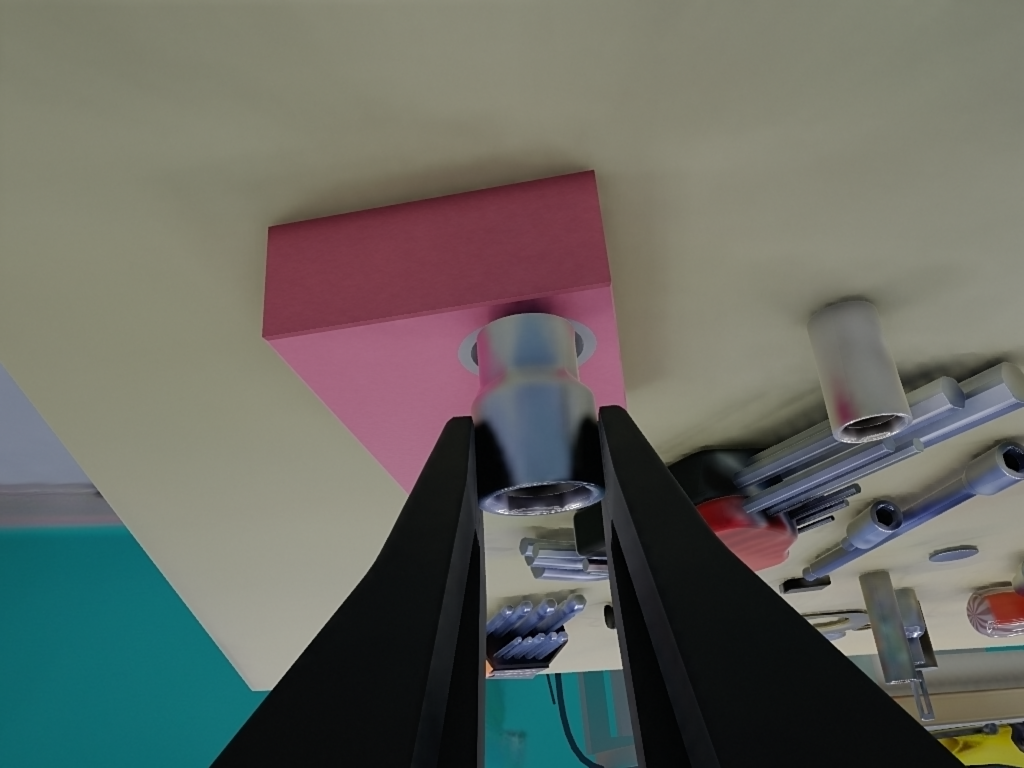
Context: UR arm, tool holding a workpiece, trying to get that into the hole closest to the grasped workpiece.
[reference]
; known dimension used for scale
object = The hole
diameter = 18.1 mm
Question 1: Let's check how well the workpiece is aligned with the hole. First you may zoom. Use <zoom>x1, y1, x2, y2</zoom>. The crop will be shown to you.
<zoom>290, 220, 740, 670</zoom>
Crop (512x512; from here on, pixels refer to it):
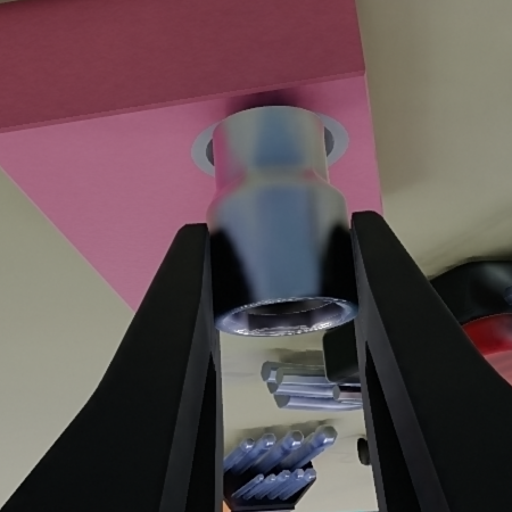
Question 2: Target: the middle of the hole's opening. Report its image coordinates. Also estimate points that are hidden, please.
(270, 148)
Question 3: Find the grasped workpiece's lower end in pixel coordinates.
(267, 130)
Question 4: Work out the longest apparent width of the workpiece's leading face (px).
111 px
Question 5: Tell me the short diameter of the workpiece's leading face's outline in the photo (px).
48 px
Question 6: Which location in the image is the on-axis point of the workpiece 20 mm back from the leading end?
(283, 280)
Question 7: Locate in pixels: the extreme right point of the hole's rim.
(334, 142)
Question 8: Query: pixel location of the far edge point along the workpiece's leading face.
(269, 153)
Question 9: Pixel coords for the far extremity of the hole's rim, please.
(272, 177)
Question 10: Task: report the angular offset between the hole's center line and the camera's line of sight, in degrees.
62 deg
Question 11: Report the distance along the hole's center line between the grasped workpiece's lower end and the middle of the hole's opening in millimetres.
3.6 mm
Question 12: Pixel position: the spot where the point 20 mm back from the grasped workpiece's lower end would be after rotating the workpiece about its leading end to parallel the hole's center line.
(282, 277)
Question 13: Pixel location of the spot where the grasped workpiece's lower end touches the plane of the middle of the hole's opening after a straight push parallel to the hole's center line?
(265, 106)
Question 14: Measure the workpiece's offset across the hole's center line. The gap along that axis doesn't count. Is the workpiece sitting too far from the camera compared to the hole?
No
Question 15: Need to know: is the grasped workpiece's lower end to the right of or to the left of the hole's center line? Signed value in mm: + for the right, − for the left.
-0.1
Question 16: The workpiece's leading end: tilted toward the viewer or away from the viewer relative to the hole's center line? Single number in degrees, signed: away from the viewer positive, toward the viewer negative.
-4
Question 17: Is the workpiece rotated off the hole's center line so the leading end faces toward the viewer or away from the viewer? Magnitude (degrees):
toward, 4 deg
